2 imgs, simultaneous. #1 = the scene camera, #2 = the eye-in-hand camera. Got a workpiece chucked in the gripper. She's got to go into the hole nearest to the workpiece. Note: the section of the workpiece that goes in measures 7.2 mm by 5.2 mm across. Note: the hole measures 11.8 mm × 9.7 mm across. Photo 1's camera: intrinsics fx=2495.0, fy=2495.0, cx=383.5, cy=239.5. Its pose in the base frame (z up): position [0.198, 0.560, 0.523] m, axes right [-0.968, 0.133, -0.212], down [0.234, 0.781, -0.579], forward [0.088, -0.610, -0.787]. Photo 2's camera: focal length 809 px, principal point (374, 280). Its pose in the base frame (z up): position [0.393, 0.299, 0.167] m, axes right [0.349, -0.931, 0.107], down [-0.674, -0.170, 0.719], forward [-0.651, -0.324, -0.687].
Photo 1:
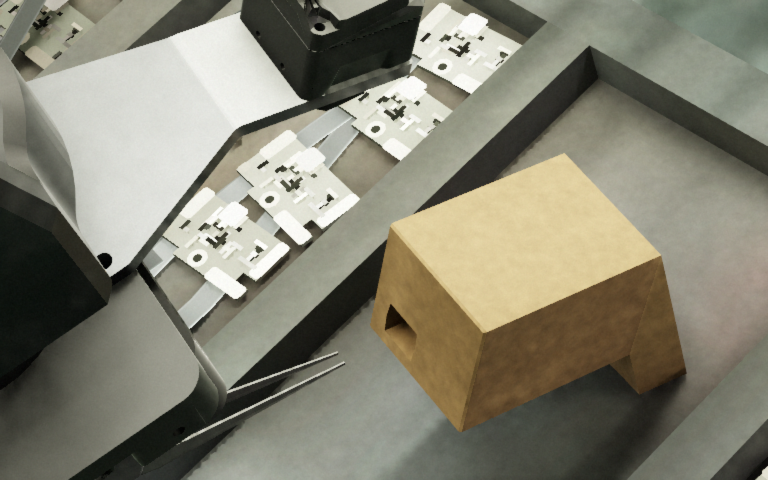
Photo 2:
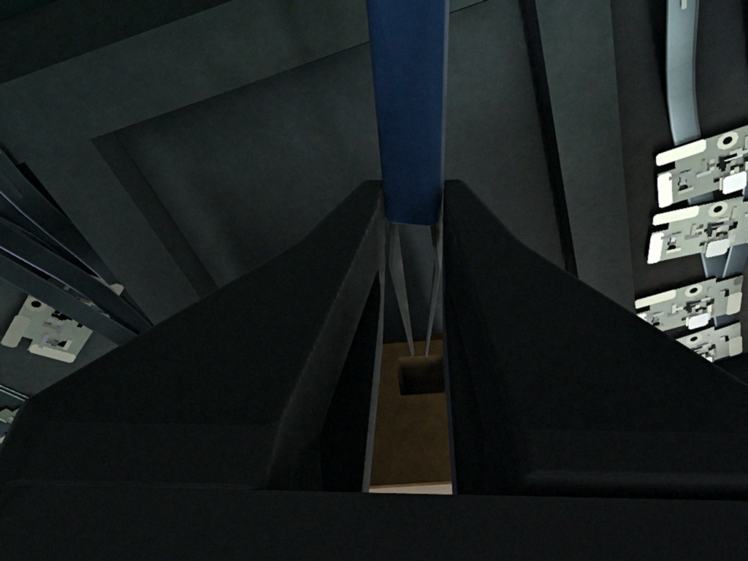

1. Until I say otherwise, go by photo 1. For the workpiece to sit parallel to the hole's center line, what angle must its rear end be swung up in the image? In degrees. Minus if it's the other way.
1
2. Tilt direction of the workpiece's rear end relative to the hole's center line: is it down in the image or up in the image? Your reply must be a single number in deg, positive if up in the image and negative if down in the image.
-1
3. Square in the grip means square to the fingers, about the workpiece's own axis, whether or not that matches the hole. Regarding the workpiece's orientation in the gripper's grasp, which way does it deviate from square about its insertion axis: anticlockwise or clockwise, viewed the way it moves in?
Clockwise
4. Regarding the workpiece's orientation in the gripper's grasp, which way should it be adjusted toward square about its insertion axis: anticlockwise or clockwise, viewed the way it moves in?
Anticlockwise
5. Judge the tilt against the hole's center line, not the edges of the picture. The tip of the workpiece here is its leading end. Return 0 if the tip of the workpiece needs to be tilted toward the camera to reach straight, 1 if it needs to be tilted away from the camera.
1
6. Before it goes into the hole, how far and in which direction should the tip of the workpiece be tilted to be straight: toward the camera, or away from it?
5° away from the camera
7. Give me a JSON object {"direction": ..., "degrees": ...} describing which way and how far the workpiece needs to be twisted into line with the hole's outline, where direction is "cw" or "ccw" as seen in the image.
{"direction": "ccw", "degrees": 9}
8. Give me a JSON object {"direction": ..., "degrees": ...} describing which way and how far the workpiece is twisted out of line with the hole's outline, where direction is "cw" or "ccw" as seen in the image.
{"direction": "cw", "degrees": 9}
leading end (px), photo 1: (341, 358)
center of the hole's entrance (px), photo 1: (400, 332)
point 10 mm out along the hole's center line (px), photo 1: (365, 347)
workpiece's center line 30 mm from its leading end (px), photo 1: (229, 408)
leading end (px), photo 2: (419, 354)
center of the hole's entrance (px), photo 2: (421, 374)
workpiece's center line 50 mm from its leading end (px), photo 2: (416, 247)
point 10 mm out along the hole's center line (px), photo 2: (420, 363)
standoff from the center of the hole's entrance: 17 mm
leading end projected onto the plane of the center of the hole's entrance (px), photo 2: (421, 374)
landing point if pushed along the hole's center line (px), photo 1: (400, 332)
